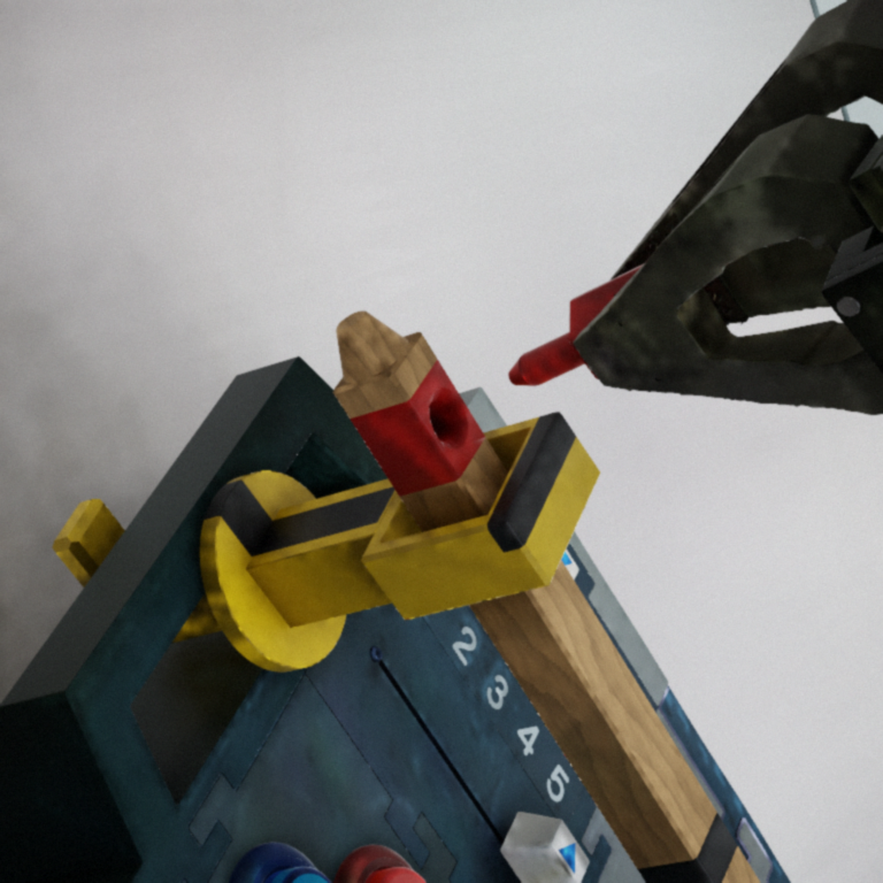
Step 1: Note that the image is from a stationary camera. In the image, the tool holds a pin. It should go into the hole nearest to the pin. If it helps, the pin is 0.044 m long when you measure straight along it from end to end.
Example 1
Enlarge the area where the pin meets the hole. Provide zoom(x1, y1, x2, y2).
zoom(350, 240, 610, 500)
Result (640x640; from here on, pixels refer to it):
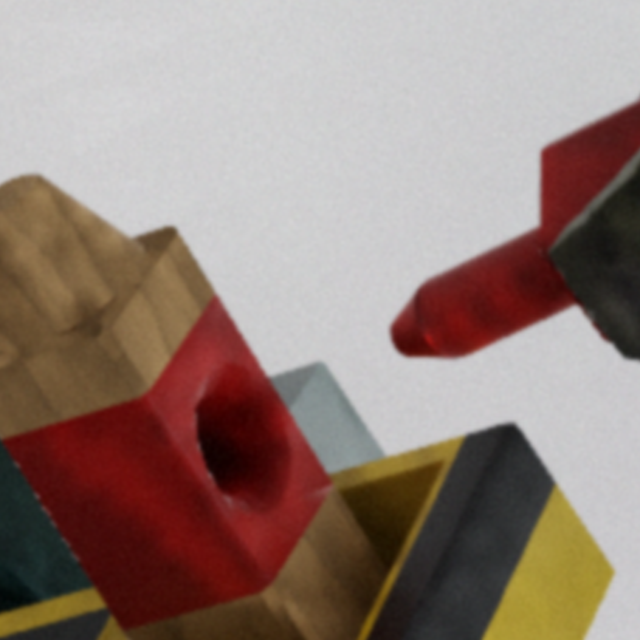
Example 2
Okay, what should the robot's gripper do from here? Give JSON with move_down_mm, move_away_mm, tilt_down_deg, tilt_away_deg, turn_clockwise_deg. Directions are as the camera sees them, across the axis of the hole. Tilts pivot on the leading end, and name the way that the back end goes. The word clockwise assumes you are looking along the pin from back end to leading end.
{"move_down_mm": 4.0, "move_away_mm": -4.7, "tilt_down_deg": 7, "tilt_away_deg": 3, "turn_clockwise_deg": 0}
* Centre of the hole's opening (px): [243, 438]
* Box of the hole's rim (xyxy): [199, 370, 286, 506]
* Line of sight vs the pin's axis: 53.7°
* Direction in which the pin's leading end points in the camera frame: [-0.71, 0.33, 0.62]
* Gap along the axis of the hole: 14 mm
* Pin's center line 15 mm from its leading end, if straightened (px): [550, 294]
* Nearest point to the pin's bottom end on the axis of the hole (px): [384, 396]
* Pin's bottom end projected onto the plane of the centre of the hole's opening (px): [260, 382]
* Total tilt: 7.5°
